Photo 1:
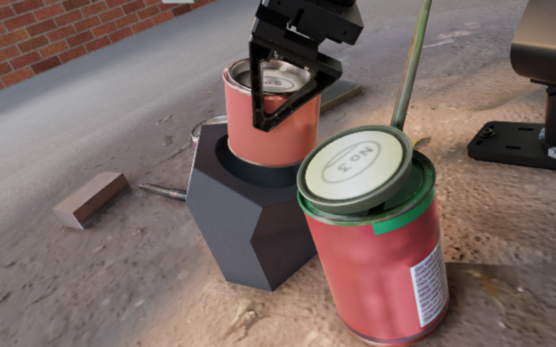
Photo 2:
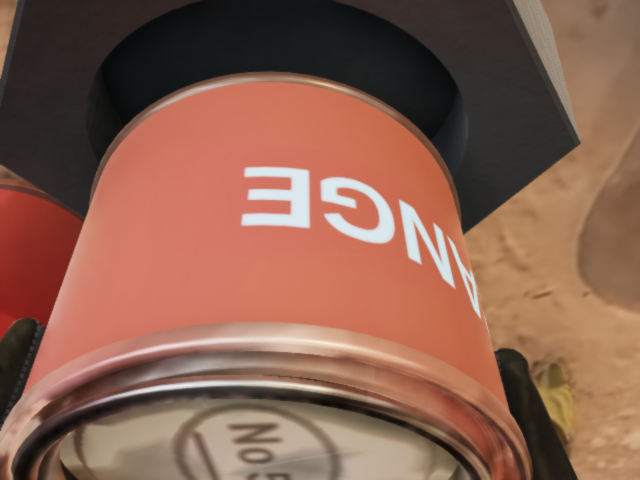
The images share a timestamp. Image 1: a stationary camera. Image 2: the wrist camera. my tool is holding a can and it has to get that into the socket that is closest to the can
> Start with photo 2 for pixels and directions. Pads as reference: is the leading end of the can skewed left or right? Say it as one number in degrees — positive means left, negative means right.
0
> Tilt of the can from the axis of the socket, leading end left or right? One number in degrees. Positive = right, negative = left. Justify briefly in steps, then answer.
Leading end at (277, 236)
50 mm back along its center line: (264, 434)
If it were straight, that would be at (267, 467)
The difference has a component of 3.9 px left
At about 5.77 px/mm, that's 3.9 / 5.77 = 0.7 mm
Its rear end leans asin(0.7 / 50) = 1° that way, so its leading end points right
So: 1
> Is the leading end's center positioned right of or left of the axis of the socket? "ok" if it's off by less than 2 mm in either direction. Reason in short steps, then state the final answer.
Leading end at (277, 236), socket at (278, 150)
Gap along the axis ≈ 19.7 mm
Pushed straight in, it lands at (280, 166)
Its miss has a component of 1.8 px right
Scale that way ≈ 4.35 px/mm
Offset = 1.8 / 4.35 = 0.4 mm
So: ok
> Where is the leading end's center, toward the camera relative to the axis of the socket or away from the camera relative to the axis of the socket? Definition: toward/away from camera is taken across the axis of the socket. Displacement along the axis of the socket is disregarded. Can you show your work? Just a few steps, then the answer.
Photo 2: leading end at (277, 236), socket at (278, 150)
Photo 1: leading end at (272, 141), socket at (260, 157)
Let g be the gap along the axis, d the offset away from photo 2's camera, and s the offset to the right in photo 2
s ≈ 0.4 mm
In photo 2 it looks 18.7 mm out along the axis: 0.77 g + 0.64 d = 18.7
In photo 1 it looks 5.5 mm across the axis (right is positive): 0.99 d - 0.1 s = 5.5
Solving: g = 19.6 mm, d = 5.6 mm
So: Away
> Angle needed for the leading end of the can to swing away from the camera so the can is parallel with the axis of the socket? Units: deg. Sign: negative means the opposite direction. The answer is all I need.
-15
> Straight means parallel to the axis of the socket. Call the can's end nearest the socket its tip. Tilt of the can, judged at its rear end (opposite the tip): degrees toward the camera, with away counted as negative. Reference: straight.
15°
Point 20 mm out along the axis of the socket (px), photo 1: (266, 140)
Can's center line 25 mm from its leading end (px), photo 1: (273, 117)
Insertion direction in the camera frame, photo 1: [-0.29, 0.76, 0.58]
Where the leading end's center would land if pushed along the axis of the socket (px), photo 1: (266, 159)
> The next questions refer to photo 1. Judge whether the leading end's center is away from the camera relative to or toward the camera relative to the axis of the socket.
Away
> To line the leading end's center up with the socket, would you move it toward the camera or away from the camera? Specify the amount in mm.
1.0 mm toward
